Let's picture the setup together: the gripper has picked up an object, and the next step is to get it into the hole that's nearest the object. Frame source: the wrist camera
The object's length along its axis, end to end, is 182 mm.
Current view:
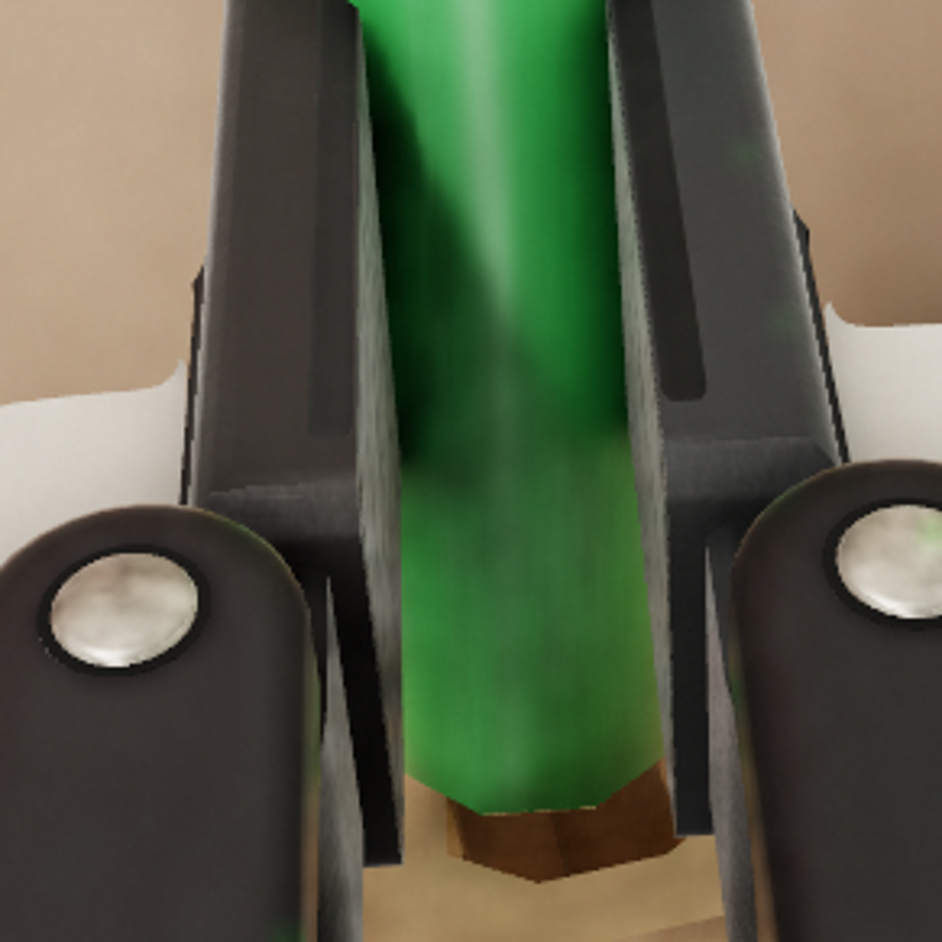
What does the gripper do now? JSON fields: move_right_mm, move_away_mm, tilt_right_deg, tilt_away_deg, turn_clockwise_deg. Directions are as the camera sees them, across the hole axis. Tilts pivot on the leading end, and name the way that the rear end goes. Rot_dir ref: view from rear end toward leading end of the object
{"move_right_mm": 2.3, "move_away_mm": -3.2, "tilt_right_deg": -9, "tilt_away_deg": 8, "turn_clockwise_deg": 0}

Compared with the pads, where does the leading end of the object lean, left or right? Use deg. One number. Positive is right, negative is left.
0
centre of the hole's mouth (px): (593, 788)
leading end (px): (531, 732)
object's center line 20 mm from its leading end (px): (509, 388)
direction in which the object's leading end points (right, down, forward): [0.07, 0.92, 0.38]
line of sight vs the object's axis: 55°
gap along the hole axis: 2.2 mm
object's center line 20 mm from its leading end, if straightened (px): (436, 378)
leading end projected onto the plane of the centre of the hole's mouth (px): (541, 769)
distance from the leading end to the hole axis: 4.0 mm
